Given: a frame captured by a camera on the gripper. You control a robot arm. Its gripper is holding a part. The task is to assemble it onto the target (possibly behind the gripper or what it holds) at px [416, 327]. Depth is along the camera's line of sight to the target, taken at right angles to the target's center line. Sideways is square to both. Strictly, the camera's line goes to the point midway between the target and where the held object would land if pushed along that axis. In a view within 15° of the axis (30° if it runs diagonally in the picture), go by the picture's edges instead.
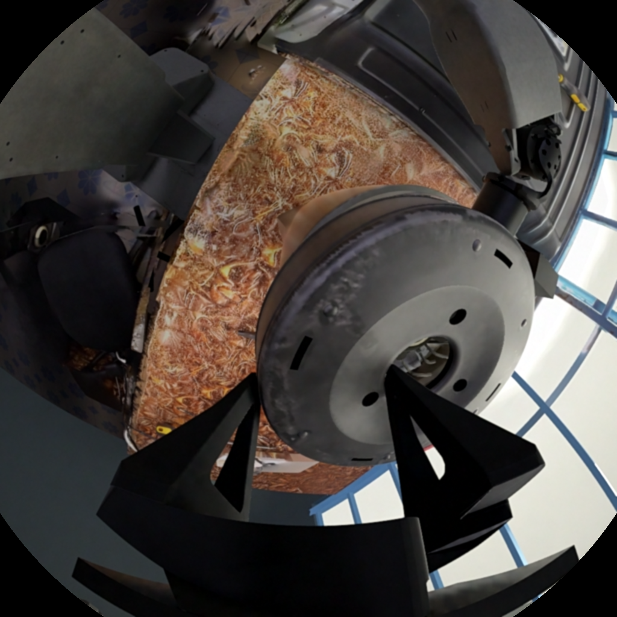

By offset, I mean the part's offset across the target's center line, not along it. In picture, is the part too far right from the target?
No

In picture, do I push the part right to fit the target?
Yes
